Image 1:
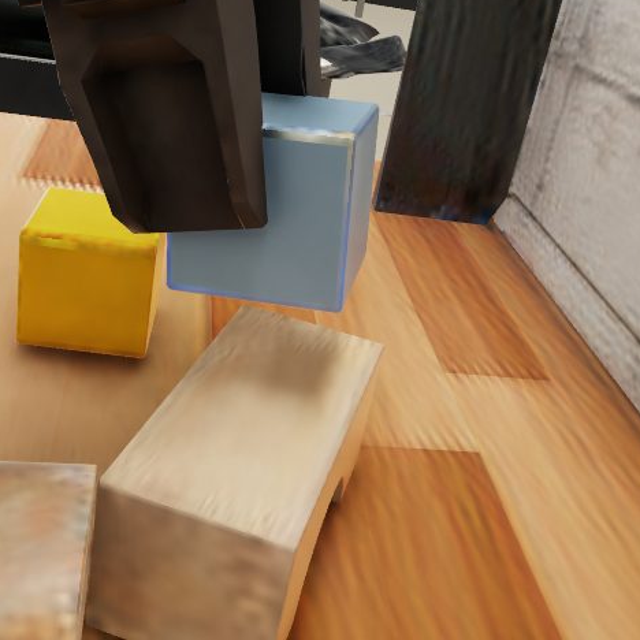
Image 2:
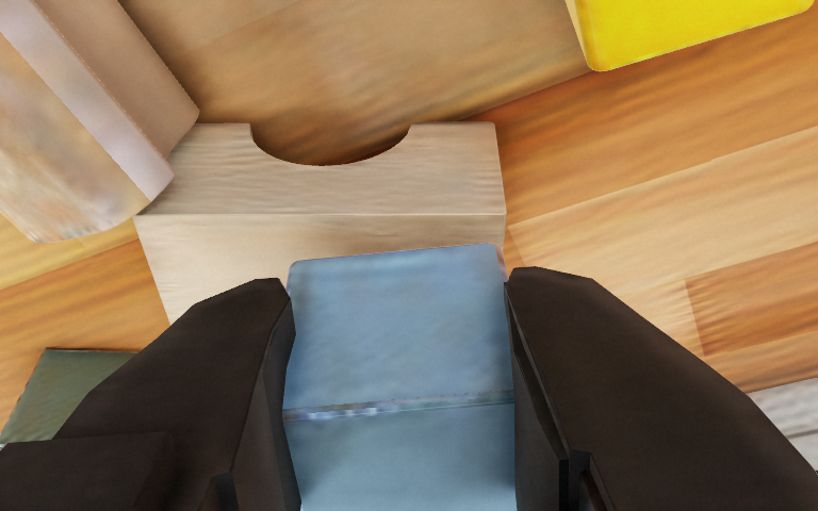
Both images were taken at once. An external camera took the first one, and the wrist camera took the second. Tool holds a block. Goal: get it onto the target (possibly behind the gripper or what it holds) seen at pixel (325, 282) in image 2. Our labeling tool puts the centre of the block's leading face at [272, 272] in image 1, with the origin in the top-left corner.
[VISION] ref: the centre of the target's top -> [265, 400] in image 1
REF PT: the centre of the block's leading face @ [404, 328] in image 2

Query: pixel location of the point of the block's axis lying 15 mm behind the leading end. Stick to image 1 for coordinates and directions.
[277, 191]
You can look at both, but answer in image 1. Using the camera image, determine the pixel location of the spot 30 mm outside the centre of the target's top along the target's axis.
[294, 240]
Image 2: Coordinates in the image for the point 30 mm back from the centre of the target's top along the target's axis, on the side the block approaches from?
[303, 428]
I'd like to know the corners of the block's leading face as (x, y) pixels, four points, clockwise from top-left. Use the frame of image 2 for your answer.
[289, 258], [500, 238], [503, 389], [322, 404]
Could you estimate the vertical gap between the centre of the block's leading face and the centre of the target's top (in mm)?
16
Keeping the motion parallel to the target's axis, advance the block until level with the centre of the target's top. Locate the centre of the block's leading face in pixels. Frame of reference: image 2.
[406, 256]
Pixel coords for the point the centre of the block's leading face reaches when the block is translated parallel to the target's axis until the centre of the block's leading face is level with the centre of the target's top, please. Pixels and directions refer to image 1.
[259, 350]
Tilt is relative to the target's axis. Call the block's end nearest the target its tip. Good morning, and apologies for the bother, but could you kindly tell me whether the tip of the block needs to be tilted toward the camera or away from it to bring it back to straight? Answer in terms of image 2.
Toward
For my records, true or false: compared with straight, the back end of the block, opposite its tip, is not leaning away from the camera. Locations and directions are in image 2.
True
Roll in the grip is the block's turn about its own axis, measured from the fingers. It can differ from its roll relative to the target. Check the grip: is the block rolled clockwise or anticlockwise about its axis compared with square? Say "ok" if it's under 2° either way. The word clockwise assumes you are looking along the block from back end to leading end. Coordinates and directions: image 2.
ok
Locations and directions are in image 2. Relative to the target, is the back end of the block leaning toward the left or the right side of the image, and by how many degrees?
Toward the right side, 2 degrees
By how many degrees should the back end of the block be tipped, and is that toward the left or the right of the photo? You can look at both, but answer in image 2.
2°, toward the left.
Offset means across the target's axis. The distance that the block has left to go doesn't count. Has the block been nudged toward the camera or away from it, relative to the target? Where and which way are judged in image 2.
Toward it
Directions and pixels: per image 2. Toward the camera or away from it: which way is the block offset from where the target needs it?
Toward
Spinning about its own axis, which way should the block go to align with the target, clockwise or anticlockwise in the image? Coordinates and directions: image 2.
It should go clockwise.
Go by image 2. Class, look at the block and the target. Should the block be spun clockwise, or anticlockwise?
clockwise
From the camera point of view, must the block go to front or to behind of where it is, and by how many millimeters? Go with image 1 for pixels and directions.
To front, 15 mm
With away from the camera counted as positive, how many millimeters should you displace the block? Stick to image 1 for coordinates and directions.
-15 mm
